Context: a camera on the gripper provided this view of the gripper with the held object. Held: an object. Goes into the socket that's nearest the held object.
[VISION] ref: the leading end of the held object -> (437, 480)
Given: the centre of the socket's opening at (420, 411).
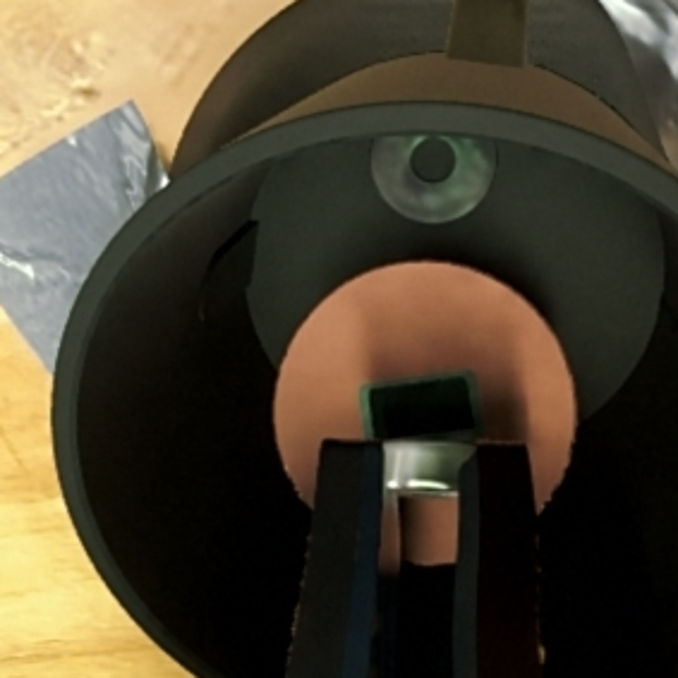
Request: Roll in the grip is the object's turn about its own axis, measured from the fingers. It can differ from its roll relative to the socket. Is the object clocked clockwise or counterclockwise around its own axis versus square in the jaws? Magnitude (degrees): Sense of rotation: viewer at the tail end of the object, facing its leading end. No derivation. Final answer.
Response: clockwise, 2.5°
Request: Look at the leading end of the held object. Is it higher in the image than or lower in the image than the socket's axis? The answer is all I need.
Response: lower
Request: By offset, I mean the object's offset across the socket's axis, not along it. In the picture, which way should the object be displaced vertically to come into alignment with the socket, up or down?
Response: Up
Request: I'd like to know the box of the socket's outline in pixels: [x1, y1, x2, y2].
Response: [366, 375, 475, 447]
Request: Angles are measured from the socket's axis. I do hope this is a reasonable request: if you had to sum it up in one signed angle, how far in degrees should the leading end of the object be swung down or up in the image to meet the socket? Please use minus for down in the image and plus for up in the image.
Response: +10.8°
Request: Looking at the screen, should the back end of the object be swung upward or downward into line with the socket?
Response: downward
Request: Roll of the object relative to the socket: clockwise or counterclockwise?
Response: clockwise
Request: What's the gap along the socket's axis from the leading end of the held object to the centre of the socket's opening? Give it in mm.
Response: Hard to tell from nearly end-on: roughly 3 to 14 mm. A look from the side would help.
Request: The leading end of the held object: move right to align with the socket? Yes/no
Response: no
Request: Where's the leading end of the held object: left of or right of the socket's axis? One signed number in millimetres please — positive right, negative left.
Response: 2.8
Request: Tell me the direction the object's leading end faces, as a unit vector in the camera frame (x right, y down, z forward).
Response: [0.10, 0.22, 0.97]
